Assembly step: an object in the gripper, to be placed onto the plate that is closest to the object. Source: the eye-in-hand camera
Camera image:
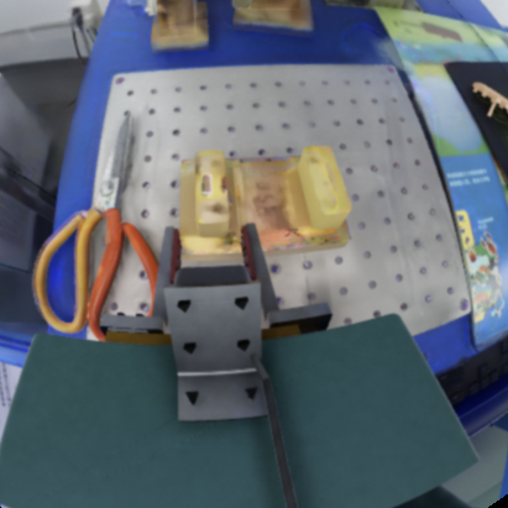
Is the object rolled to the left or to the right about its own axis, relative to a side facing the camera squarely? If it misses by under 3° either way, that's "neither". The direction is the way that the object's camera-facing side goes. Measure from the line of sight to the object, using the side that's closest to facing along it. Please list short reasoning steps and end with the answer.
Across its leading end, its midline runs from [181, 211] to [333, 202]
Square to the camera, that would run from [185, 190] to [335, 223]
So it's rolled about 19° to the right
Final answer: Right
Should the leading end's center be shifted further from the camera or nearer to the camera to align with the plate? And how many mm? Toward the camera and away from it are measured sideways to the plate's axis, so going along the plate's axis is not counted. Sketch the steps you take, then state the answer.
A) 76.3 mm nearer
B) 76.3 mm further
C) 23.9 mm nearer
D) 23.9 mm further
Leading end at [260, 208], plate at [280, 191]
Gap along the axis ≈ 17.6 mm
Pushed straight on, it lands at [258, 215]
Its miss has a component of 29.2 px nearer to the camera
Scale that way ≈ 1.22 px/mm
Offset = 29.2 / 1.22 = 23.9 mm
Final answer: D
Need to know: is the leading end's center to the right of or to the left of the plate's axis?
Left
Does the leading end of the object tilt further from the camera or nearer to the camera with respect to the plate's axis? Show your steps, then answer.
Leading end at [260, 208]
30 mm back along its center line: [266, 184]
If it were straight, that would be at [264, 194]
The difference has a component of 10.0 px further from the camera
At about 1.5 px/mm, that's 10.0 / 1.5 = 6.7 mm
Its top leans asin(6.7 / 30) = 13° that way, so its leading end points nearer to the camera
Final answer: Nearer
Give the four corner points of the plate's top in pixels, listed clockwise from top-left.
[112, 74], [394, 64], [472, 312], [87, 366]
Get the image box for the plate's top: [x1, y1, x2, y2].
[87, 64, 472, 366]
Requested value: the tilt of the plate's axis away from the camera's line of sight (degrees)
22°
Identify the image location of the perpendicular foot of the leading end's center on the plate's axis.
[283, 183]
